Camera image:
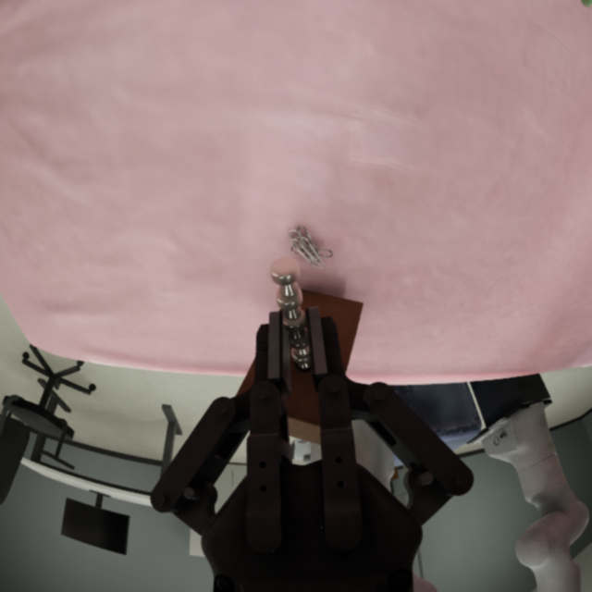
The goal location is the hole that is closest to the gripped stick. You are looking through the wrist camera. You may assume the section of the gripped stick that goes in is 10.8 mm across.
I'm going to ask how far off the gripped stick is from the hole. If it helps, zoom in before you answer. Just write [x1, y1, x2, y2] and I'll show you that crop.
[260, 290, 360, 390]
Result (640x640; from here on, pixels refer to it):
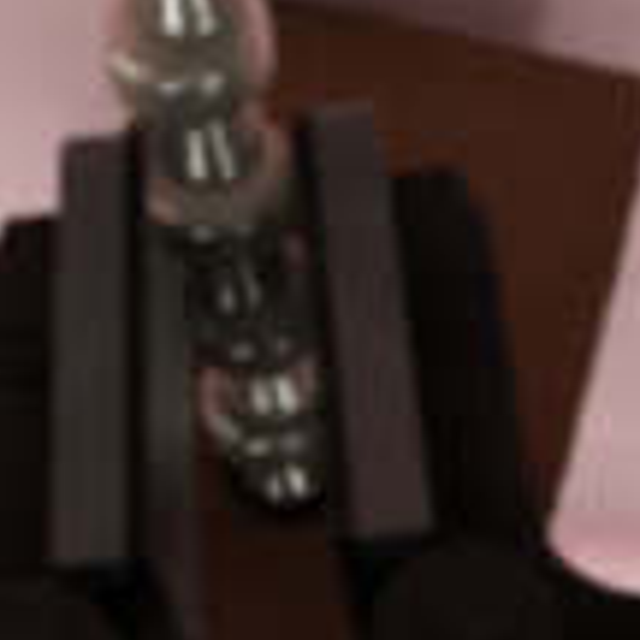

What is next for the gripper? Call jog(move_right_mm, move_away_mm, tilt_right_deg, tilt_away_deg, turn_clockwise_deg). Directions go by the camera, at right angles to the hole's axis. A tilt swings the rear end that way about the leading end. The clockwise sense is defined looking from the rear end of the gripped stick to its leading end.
jog(0.5, 4.4, 7, 6, 0)

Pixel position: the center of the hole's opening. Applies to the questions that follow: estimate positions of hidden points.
(292, 462)

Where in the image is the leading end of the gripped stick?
(287, 470)

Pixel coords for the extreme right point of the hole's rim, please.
(363, 464)

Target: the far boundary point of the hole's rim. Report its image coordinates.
(294, 404)

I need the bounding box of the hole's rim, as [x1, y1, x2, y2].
[222, 404, 363, 521]

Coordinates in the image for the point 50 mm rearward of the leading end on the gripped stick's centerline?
(209, 160)

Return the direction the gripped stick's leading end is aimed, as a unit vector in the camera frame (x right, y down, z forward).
[0.14, 0.64, 0.75]

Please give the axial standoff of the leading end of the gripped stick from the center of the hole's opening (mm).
5.3 mm

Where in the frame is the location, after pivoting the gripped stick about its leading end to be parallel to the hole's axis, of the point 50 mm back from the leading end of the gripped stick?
(299, 108)

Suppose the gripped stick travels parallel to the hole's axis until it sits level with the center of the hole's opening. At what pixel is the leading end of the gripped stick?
(286, 499)
